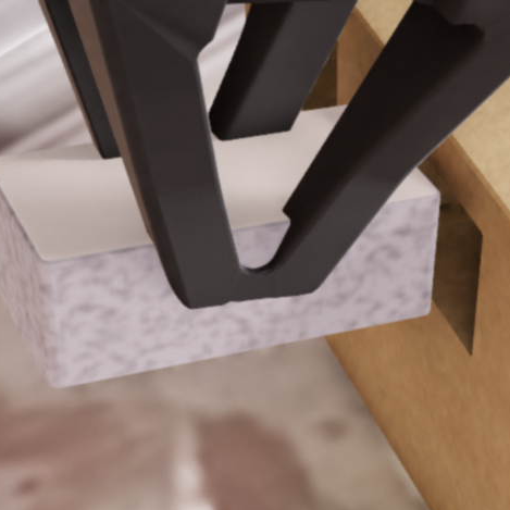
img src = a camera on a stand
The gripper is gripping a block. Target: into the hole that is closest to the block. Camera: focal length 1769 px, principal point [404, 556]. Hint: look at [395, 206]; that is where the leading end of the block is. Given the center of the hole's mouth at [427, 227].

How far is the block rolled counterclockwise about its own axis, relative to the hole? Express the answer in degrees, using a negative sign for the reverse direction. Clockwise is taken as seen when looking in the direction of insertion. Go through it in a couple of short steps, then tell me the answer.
Across its leading end, its midline runs from [390, 264] to [399, 146]
Matched to the hole, that would run from [387, 259] to [403, 151]
So it's rolled about 8° counterclockwise
Answer: 8

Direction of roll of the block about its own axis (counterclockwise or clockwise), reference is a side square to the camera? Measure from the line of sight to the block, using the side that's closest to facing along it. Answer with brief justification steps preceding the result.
Across its leading end, its midline runs from [390, 264] to [399, 146]
Square to the camera, that would run from [406, 273] to [383, 139]
So it's rolled about 32° clockwise
Answer: clockwise

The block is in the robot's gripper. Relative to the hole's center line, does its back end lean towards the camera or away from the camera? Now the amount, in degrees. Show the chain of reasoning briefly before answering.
Leading end at [395, 206]
50 mm back along its center line: [70, 263]
If it were straight, that would be at [73, 292]
The difference has a component of 3.6 px towards the camera
At about 1.18 px/mm, that's 3.6 / 1.18 = 3.1 mm
Its back end leans asin(3.1 / 50) = 4° that way, so its leading end points away from the camera
Answer: towards, 4°

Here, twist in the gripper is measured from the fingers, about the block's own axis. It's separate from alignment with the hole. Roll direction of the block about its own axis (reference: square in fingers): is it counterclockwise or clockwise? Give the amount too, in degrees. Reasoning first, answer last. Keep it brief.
Across its leading end, its midline runs from [390, 264] to [399, 146]
Square in the fingers, that would run from [388, 260] to [402, 150]
So it's rolled about 6° counterclockwise
Answer: counterclockwise, 6°

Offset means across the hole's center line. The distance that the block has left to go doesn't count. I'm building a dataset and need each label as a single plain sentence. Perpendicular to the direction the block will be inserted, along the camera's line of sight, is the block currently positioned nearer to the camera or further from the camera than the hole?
It is positioned nearer to the camera.

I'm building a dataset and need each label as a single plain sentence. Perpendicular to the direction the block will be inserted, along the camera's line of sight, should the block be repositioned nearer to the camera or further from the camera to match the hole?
It should be repositioned further from the camera.

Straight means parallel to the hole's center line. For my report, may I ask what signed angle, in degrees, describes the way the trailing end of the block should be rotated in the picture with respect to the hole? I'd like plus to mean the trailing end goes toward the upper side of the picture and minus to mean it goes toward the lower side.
-5°

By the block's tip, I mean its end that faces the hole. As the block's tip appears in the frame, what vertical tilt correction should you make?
Tip tilted up
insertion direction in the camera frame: [0.91, -0.30, 0.29]
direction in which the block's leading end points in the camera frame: [0.90, -0.23, 0.36]
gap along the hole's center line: 5.5 mm
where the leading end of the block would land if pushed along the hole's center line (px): [428, 198]
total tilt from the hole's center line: 6°
